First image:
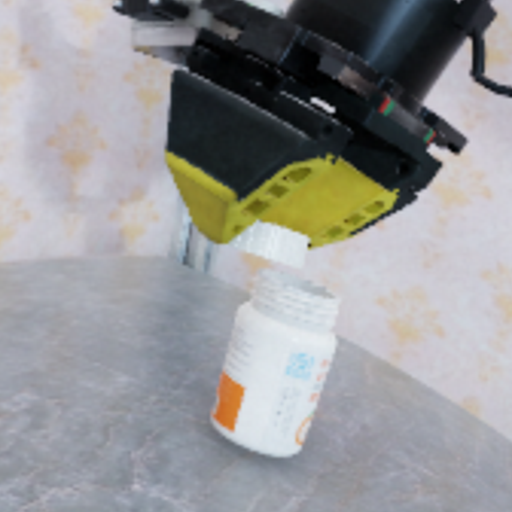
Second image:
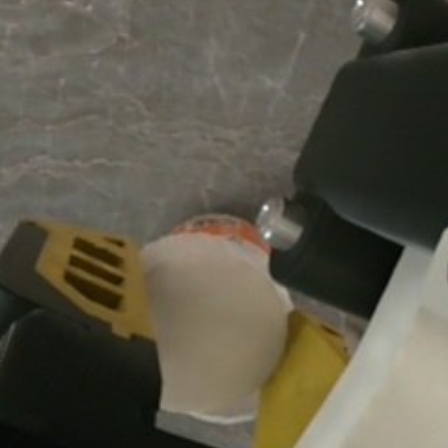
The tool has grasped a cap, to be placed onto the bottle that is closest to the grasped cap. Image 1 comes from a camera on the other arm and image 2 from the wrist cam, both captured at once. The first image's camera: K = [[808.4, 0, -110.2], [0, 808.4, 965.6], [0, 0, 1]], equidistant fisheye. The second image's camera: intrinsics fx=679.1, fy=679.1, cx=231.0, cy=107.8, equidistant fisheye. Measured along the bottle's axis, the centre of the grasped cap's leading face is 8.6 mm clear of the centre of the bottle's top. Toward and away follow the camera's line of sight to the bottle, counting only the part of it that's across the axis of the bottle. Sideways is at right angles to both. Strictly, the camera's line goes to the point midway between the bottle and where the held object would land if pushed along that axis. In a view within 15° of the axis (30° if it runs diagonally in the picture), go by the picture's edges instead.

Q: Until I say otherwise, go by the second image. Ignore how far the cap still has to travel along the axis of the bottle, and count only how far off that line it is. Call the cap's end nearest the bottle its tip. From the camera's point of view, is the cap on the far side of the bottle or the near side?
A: The near side
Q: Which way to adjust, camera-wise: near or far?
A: Far.
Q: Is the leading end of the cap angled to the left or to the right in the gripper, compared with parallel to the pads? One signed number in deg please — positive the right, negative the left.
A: -2
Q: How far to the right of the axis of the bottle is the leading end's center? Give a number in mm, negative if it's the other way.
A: -8.8
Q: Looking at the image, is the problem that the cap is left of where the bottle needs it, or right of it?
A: It's left of it.
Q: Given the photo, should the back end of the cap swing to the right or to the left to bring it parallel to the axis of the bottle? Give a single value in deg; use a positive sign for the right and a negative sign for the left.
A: -8
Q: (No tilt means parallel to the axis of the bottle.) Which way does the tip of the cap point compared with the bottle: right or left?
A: Left
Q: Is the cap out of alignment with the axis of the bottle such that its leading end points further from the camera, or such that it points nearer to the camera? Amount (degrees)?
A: 1 degree nearer
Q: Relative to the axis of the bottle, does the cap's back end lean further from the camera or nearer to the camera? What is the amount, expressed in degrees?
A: 1 degree further
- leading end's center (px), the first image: [251, 252]
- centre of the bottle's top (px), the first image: [299, 283]
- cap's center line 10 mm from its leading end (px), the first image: [256, 230]
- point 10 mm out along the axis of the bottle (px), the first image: [305, 263]
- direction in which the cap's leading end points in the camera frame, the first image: [-0.06, 0.55, 0.83]
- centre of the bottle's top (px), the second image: [229, 370]
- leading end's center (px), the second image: [190, 312]
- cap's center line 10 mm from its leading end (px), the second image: [196, 329]
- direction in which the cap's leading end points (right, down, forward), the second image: [-0.21, -0.12, 0.97]
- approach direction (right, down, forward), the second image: [-0.06, -0.12, 0.99]
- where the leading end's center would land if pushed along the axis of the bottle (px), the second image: [190, 299]
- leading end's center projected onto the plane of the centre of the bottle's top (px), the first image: [247, 269]
